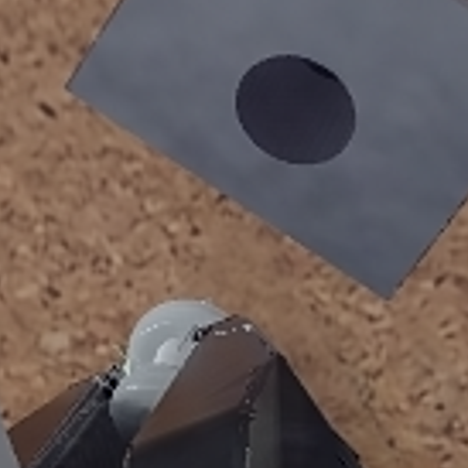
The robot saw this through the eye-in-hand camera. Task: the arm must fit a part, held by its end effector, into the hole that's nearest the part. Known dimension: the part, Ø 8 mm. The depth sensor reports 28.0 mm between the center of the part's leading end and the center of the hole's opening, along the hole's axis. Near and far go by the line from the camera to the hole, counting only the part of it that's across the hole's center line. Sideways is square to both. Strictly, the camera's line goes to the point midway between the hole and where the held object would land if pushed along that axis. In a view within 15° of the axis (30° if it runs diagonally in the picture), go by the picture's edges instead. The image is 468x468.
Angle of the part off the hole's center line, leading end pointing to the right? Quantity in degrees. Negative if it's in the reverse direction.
-3

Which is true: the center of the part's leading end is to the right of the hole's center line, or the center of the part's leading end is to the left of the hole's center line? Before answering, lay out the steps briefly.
Leading end at [209, 297], hole at [295, 110]
Gap along the axis ≈ 28.0 mm
Pushed straight in, it lands at [315, 112]
Its miss has a component of 18.1 px to the right
Scale that way ≈ 12.53 px/mm
Offset = 18.1 / 12.53 = 1.4 mm
Answer: Right

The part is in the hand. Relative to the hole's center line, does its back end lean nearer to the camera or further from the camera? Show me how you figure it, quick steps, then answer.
Leading end at [209, 297]
10 mm back along its center line: [190, 345]
If it were straight, that would be at [165, 374]
The difference has a component of 33.1 px nearer to the camera
At about 11.4 px/mm, that's 33.1 / 11.4 = 2.9 mm
Its back end leans asin(2.9 / 10) = 17° that way, so its leading end points further from the camera
Answer: Nearer
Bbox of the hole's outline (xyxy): [235, 55, 355, 164]
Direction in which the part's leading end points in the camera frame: [0.01, -0.31, 0.95]
